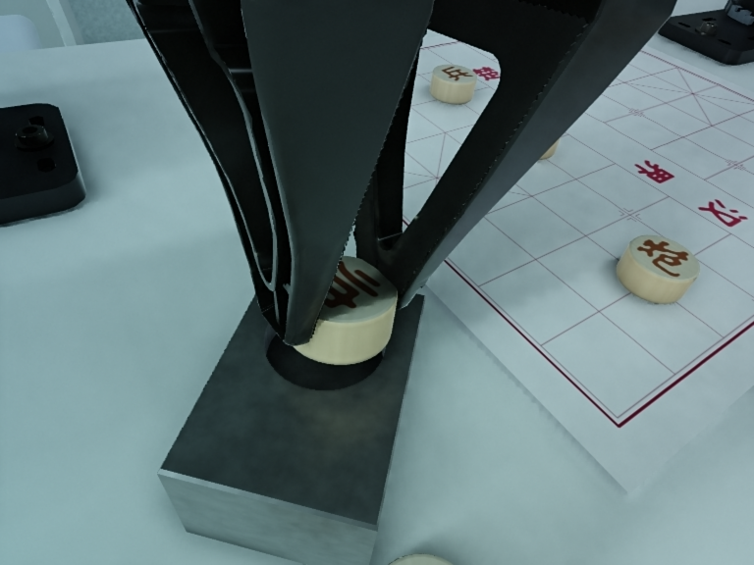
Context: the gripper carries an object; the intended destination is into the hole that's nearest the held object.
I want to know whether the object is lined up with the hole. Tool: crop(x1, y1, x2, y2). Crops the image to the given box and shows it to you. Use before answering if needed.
crop(200, 220, 490, 510)
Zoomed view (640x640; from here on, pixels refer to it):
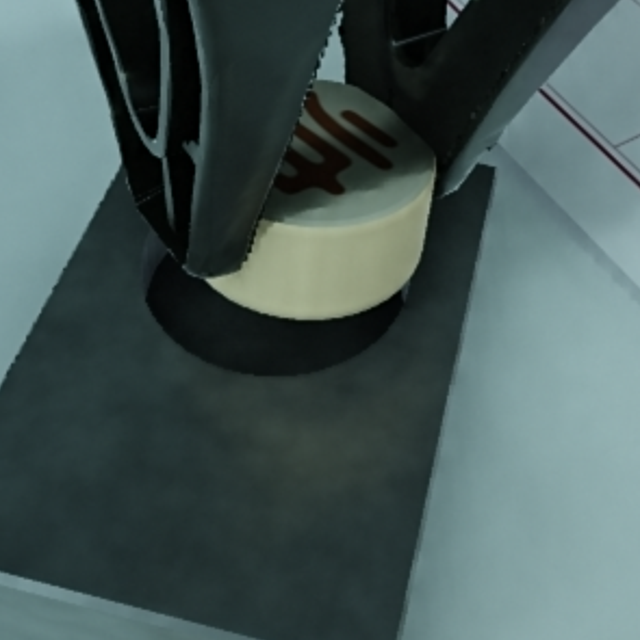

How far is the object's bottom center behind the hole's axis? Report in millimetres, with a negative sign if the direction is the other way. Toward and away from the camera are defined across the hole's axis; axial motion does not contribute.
-0.9

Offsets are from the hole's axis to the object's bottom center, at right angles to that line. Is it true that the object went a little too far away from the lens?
No

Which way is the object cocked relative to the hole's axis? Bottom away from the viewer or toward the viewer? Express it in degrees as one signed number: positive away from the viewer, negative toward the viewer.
-9

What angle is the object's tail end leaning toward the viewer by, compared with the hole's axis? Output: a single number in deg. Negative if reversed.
-9

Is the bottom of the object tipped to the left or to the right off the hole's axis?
Left

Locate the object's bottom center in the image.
(304, 239)

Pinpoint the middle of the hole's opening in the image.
(277, 261)

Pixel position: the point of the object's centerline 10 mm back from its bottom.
(311, 164)

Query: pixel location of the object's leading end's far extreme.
(305, 167)

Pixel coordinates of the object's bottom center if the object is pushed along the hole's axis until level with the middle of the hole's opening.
(302, 269)
